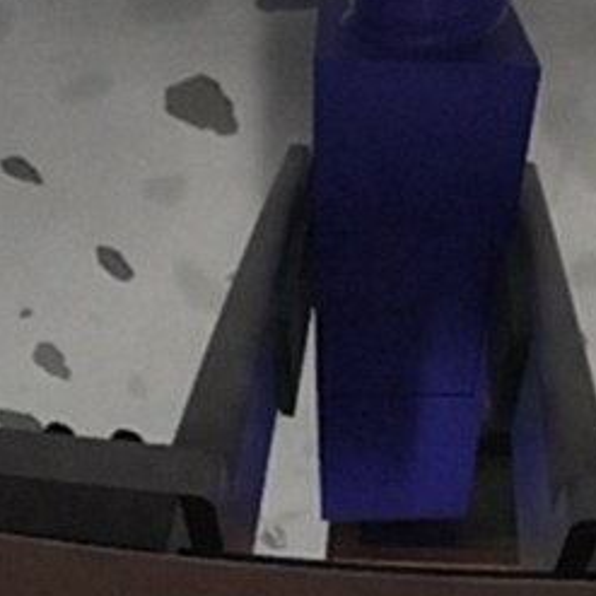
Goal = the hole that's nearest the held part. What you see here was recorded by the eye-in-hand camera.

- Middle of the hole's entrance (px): [454, 473]
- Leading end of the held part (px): [389, 464]
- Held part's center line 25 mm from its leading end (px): [394, 384]
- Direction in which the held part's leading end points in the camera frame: [-0.10, 0.74, 0.67]
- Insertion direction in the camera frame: [-0.09, 0.74, 0.67]
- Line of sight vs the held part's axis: 38.8 deg
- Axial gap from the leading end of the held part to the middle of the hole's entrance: 1.9 mm
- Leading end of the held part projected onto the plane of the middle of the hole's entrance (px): [388, 469]

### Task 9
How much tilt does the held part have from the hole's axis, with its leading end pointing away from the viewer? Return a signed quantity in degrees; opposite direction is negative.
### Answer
-0.2

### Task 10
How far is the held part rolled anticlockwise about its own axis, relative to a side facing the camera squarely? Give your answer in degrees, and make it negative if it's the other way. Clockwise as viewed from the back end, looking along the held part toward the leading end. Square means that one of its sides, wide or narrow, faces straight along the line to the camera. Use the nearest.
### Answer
5.8

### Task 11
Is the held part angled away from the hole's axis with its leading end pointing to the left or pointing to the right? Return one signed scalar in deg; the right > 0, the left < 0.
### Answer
-0.2

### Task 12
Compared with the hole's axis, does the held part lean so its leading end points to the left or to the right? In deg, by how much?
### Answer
Left, 0.2 deg

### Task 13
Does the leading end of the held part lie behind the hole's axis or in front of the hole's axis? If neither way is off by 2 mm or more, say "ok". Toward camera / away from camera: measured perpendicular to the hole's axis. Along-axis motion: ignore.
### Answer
ok

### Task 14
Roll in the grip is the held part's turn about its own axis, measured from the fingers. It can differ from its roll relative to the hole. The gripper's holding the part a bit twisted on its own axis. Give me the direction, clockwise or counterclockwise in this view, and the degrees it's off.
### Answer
Counterclockwise, 5.6°

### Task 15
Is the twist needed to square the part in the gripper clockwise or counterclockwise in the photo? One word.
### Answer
clockwise

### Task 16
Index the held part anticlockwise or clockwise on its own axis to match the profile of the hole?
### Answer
Clockwise

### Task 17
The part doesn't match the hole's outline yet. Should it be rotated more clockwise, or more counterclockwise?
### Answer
It should be rotated more clockwise.
